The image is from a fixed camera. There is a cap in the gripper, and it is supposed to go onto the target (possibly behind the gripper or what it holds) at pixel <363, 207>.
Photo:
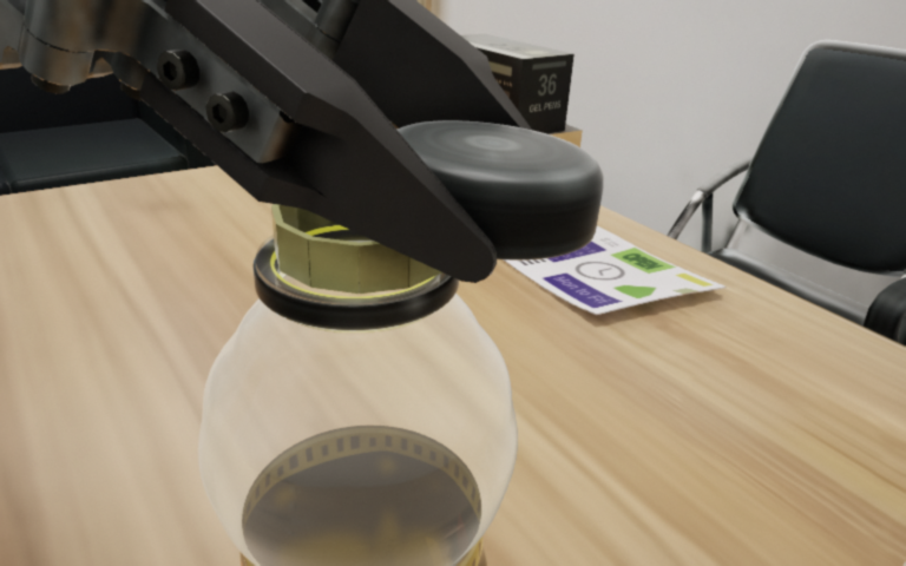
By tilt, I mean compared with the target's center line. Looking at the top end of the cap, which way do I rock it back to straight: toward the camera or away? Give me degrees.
Toward the camera, 2°

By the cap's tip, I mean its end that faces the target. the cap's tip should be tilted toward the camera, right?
no

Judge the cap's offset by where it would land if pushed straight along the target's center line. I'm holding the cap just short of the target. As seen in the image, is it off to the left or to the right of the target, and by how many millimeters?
To the right, 22.6 mm

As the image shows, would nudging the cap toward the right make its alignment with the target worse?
Yes

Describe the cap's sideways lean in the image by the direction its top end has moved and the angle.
Right, 4°

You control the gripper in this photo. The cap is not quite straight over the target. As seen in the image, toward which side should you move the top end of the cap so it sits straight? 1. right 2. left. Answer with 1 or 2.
2

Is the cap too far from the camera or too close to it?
Too close to the camera, by 9.4 mm.

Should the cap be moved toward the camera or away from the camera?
away from the camera
